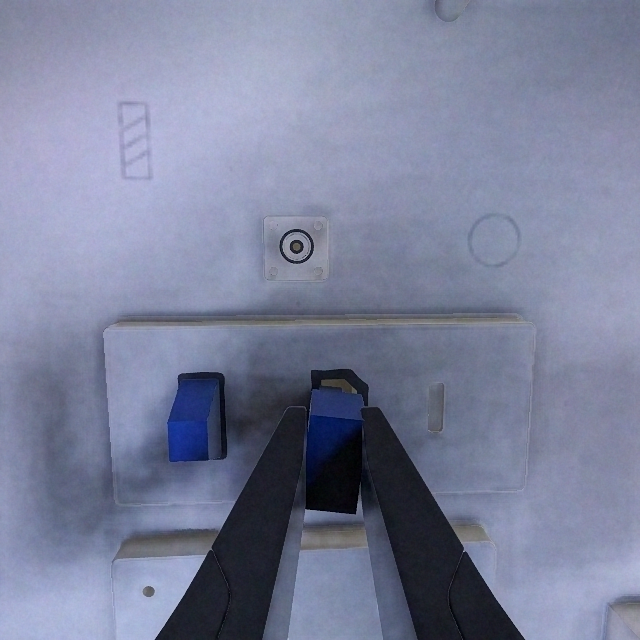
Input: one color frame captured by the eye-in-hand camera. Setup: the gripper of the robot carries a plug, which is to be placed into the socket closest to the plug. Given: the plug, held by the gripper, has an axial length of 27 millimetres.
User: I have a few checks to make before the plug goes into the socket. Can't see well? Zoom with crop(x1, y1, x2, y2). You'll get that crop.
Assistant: crop(270, 350, 410, 490)
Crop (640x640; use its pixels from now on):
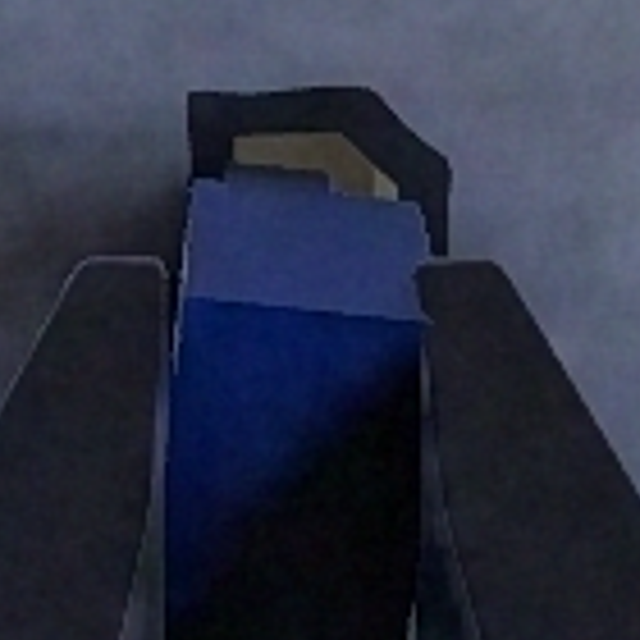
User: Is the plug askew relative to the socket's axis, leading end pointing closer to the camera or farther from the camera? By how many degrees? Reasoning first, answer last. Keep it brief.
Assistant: If it were straight, the plug would be seen about 21° from end-on
It's seen about 22° from end-on
Its rear end leans 22 - 21 = 1° farther from the camera, so its leading end points closer to the camera
Final answer: closer, 1°
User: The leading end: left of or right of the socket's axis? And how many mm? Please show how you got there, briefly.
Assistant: Leading end at (278, 304), socket at (312, 286)
Gap along the axis ≈ 2.8 mm
Pushed straight in, it lands at (274, 288)
Its miss has a component of 37.2 px left
Scale that way ≈ 16.63 px/mm
Offset = 37.2 / 16.63 = 2.2 mm
Final answer: left, 2.2 mm
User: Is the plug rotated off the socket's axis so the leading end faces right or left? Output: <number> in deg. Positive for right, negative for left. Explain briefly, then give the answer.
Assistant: Leading end at (278, 304)
20 mm back along its center line: (286, 460)
If it were straight, that would be at (316, 447)
The difference has a component of 32.4 px left
At about 20.52 px/mm, that's 32.4 / 20.52 = 1.6 mm
Its rear end leans asin(1.6 / 20) = 5° that way, so its leading end points right
Final answer: +5
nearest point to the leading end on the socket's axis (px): (317, 302)
